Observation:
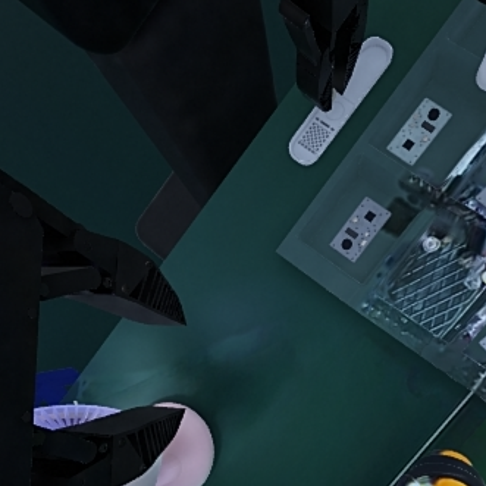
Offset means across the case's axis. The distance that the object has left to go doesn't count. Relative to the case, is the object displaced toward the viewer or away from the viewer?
Away from the viewer
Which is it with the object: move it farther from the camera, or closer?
Move it closer to the camera, 6.1 mm.
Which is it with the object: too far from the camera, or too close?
Too far from the camera, 6.1 mm.
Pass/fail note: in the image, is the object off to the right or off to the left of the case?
Off to the left
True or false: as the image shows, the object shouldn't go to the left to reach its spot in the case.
True
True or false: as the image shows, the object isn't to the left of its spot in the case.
False
